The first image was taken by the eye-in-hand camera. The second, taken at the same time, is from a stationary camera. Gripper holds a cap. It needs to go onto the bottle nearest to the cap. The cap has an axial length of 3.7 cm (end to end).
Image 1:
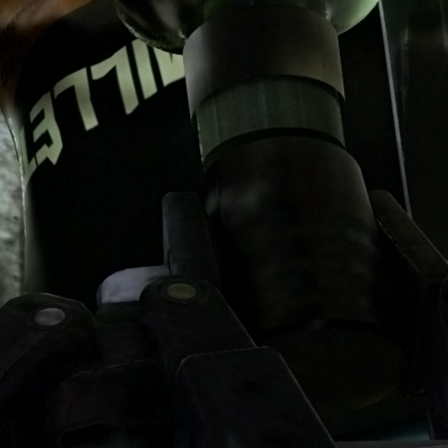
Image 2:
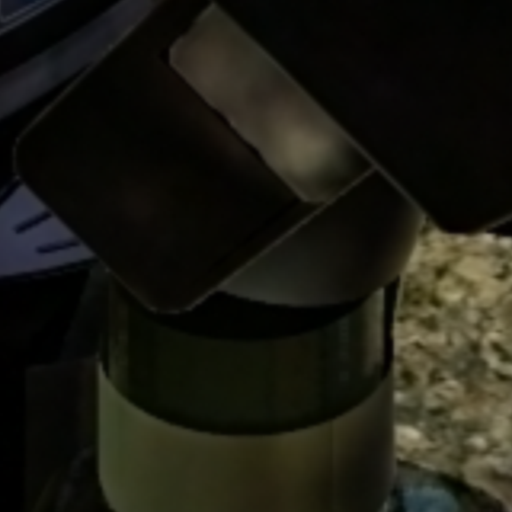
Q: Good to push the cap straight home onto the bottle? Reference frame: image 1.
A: Not yet. Swing the cap's tail end 3° left and 14° away from the camera, pivoting on its leading end. Move the cap 1.9 mm away from the camera. Then push it straight on.
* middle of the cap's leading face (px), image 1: [278, 192]
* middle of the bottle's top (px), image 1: [273, 162]
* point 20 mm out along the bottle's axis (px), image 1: [286, 260]
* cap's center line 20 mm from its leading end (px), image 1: [295, 283]
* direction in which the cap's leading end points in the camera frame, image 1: [-0.01, -0.71, 0.71]
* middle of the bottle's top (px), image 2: [244, 259]
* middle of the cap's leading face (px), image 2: [262, 200]
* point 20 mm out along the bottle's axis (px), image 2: [243, 82]
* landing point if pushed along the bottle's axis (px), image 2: [262, 262]
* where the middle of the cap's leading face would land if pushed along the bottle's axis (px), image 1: [274, 158]
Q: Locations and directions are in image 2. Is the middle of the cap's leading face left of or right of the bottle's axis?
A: right
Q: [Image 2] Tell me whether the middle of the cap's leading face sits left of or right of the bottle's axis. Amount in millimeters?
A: 1.8 mm right
